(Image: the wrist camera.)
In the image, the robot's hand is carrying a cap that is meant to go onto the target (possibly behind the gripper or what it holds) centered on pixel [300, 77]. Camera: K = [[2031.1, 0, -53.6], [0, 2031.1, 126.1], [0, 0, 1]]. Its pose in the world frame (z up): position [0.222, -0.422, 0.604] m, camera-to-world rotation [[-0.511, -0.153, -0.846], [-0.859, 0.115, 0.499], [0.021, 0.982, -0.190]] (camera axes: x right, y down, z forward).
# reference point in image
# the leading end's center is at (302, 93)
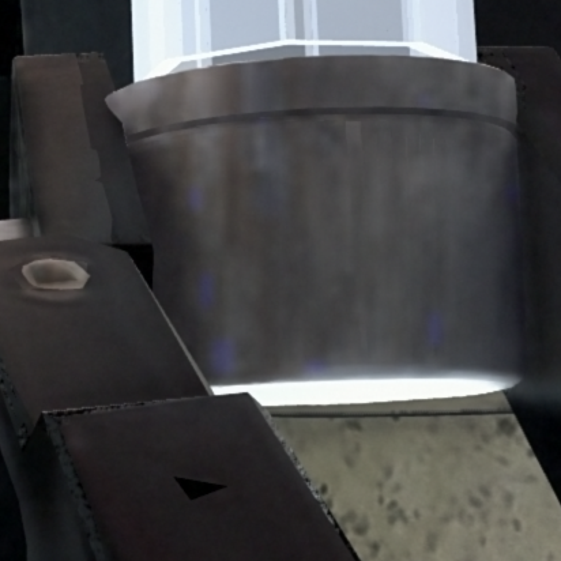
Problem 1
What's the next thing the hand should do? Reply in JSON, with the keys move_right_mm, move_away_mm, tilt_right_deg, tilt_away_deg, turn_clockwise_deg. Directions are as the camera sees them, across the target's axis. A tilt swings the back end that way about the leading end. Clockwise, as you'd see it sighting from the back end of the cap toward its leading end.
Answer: {"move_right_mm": -0.1, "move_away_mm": 1.7, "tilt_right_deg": -1, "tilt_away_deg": 0, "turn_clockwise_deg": 0}

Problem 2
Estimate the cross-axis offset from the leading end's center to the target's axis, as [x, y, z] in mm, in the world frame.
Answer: [-1.6, 0.7, 0.0]

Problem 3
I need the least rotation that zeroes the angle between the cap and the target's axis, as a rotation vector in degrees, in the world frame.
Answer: [-1, 0, 0]

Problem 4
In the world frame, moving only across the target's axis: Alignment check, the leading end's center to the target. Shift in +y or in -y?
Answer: +y

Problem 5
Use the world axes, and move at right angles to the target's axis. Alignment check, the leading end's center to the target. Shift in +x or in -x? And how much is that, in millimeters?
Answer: -x, 1.6 mm

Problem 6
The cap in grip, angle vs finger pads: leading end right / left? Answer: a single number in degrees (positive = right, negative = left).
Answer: 0

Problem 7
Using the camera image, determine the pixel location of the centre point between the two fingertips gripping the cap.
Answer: (272, 160)

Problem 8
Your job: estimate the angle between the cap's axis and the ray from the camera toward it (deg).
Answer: 78 degrees

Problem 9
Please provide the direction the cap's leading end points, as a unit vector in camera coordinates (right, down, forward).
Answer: [-0.03, -0.98, 0.20]

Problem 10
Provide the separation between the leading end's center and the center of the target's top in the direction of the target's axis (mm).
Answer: 1.6 mm

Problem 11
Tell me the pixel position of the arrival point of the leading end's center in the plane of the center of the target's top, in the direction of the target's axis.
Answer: (301, 73)
